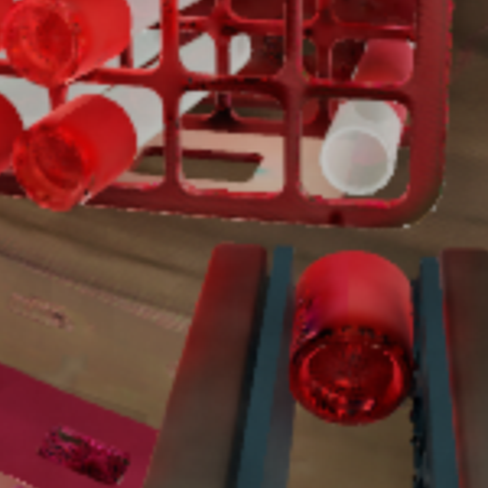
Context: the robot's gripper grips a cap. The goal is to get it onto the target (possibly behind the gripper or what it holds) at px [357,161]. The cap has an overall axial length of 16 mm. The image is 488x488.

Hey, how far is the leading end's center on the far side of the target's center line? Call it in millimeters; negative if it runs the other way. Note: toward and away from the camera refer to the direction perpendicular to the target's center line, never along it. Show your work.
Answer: Leading end at (353, 299), target at (357, 161)
Gap along the axis ≈ 30.9 mm
Pushed straight on, it lands at (375, 203)
Its miss has a component of 36.8 px further from the camera
Scale that way ≈ 6.14 px/mm
Offset = 36.8 / 6.14 = 6.0 mm
=> 6.0

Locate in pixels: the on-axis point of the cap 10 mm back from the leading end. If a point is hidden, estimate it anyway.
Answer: (351, 347)

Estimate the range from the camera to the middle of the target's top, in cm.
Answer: 14.8 cm
